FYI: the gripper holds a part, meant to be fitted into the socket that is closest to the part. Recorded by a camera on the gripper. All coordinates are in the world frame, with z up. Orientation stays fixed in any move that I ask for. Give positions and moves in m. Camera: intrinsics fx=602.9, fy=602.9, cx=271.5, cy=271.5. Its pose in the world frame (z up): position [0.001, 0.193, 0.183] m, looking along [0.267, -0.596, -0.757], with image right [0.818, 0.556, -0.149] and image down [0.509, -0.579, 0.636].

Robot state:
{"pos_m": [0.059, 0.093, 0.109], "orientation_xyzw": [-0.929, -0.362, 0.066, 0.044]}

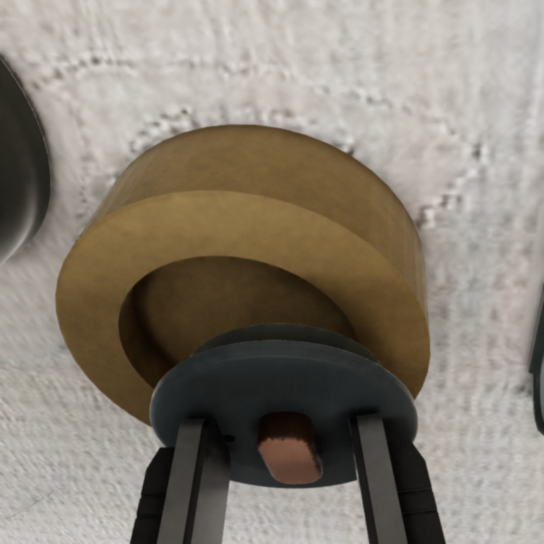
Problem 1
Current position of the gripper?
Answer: [0.059, 0.093, 0.109]
